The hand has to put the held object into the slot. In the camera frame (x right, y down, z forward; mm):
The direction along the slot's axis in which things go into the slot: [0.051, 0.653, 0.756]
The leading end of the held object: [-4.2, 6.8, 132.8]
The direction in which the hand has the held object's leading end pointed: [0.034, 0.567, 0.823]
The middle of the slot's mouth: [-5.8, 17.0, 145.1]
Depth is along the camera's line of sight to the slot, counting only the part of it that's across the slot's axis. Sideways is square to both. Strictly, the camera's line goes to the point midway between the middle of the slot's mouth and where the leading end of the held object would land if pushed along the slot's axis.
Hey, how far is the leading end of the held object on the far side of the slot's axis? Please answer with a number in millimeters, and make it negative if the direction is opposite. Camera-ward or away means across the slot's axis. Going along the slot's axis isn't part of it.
-1

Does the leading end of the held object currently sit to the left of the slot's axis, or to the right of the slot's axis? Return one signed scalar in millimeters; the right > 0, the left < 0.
+2

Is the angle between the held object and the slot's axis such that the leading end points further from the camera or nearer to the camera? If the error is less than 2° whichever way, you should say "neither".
further
